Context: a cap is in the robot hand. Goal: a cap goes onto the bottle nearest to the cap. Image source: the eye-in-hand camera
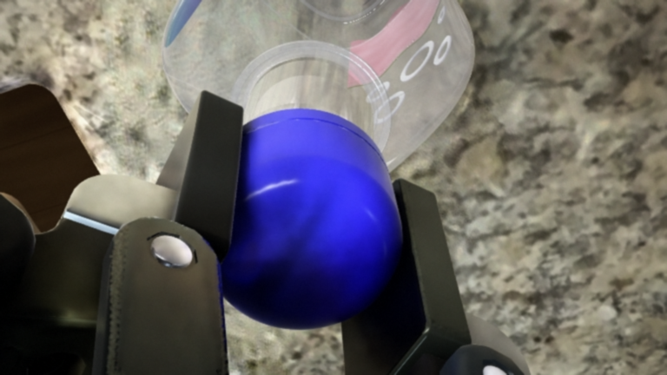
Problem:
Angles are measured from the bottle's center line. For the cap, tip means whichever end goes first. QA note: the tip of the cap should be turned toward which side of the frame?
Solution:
Right

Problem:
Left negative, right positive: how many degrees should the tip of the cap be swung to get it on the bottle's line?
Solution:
7°

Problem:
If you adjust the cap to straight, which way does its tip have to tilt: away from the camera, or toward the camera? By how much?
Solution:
Toward the camera, 2 degrees

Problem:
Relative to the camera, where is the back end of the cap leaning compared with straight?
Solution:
Toward the camera

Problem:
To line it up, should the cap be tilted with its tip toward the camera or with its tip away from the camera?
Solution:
Tilt it 2° with its tip toward the camera.
